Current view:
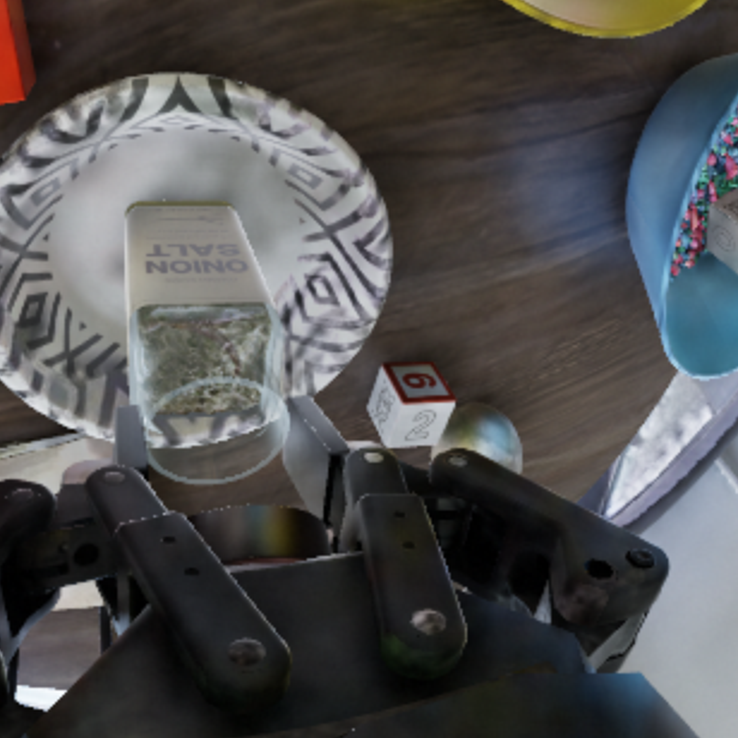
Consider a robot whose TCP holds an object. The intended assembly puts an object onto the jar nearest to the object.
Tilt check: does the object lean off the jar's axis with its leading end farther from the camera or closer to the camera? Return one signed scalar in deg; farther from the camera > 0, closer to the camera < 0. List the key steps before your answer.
Leading end at (234, 549)
10 mm back along its center line: (239, 587)
If it were straight, that would be at (240, 584)
The difference has a component of 3.5 px farther from the camera
At about 2.15 px/mm, that's 3.5 / 2.15 = 1.6 mm
Its back end leans asin(1.6 / 10) = 9° that way, so its leading end points closer to the camera
Answer: -9
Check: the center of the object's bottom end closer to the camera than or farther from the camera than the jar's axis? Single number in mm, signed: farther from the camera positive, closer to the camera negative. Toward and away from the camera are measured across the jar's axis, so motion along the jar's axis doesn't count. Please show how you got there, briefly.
Leading end at (234, 549), jar at (215, 435)
Gap along the axis ≈ 27.8 mm
Pushed straight on, it lands at (219, 463)
Its miss has a component of 28.3 px farther from the camera
Scale that way ≈ 2.6 px/mm
Offset = 28.3 / 2.6 = 10.9 mm
Answer: 10.9
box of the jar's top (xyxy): [140, 378, 290, 484]
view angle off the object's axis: 66°
